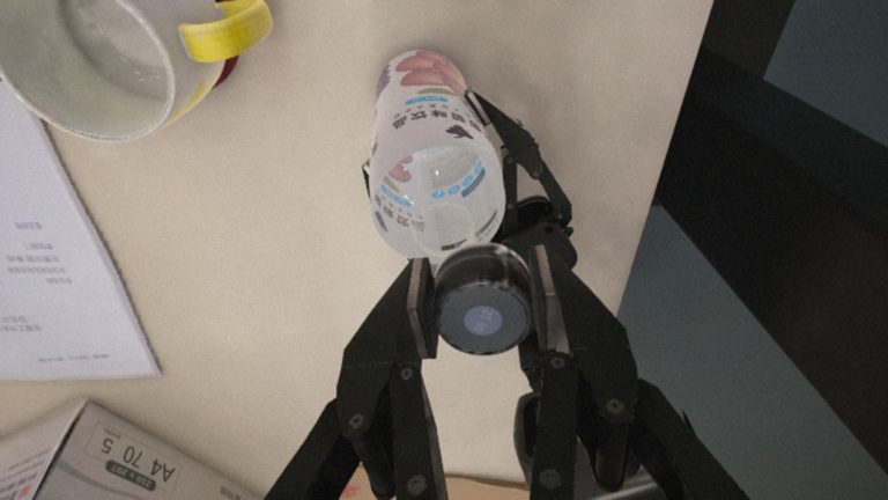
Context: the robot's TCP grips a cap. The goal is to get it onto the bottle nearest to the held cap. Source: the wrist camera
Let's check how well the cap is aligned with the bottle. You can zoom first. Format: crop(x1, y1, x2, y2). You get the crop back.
crop(320, 110, 590, 380)
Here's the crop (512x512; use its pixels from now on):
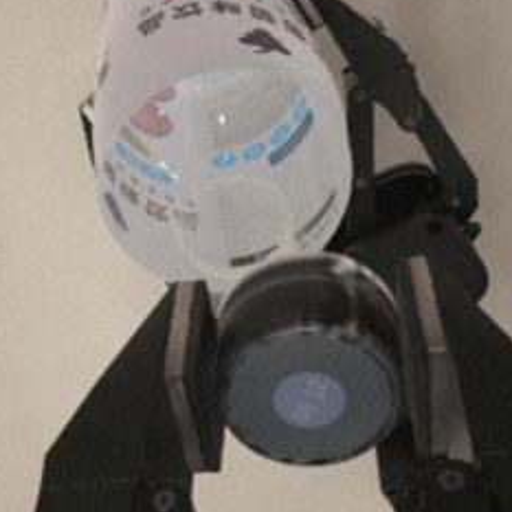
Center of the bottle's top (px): (243, 277)
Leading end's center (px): (308, 326)
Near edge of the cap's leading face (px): (295, 249)
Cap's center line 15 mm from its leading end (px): (309, 380)
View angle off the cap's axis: 35°
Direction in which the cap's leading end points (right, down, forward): [0.05, -0.53, 0.85]
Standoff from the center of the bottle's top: 34.9 mm
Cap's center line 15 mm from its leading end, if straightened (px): (322, 387)
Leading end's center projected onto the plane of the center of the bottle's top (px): (281, 213)

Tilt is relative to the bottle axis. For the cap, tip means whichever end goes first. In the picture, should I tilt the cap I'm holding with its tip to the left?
Yes

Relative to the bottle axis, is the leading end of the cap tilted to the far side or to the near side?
Far side

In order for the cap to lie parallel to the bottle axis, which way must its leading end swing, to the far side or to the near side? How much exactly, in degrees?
8° to the near side

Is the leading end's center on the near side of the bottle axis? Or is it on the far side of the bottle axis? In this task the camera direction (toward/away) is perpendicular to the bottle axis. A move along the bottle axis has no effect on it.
Near side

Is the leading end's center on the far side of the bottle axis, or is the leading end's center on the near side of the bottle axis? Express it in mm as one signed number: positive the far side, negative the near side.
-14.7

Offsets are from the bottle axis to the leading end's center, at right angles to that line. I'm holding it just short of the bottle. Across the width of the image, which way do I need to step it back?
To the left.

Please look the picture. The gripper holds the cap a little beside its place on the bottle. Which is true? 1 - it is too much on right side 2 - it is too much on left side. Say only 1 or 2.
1
